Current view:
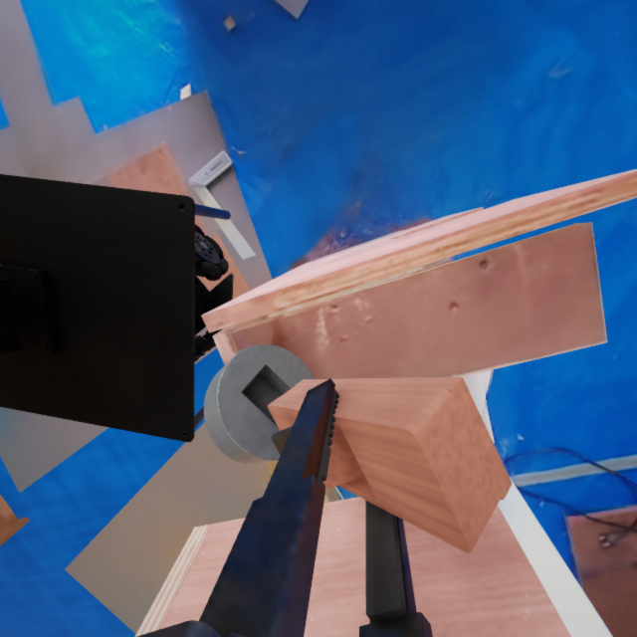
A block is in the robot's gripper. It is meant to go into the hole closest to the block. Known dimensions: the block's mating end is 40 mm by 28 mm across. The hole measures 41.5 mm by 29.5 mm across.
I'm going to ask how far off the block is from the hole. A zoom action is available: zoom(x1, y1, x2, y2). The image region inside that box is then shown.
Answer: zoom(150, 240, 510, 600)
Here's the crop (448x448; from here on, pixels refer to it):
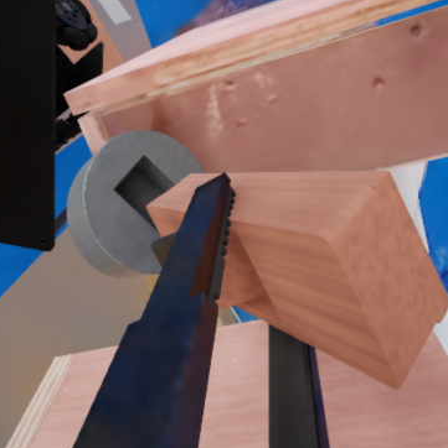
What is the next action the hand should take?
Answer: Tilt the block's rear end 14 degrees up in the image and 11 degrees farther from the camera, pivoting on its leading end. Roll it 15 degrees counterclockwise, as seen from its rear end. Move the block 20.6 mm up in the image and 10.8 mm farther from the camera. Then push it straight in.
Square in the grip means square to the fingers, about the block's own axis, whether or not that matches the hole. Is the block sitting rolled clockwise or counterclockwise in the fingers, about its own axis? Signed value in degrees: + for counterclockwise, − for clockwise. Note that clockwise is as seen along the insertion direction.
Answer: -10
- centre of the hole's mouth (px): (154, 195)
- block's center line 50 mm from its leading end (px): (249, 238)
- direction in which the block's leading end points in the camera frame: [-0.51, 0.18, 0.84]
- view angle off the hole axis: 31 degrees
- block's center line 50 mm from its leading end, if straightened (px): (254, 197)
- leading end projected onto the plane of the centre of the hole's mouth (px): (153, 237)
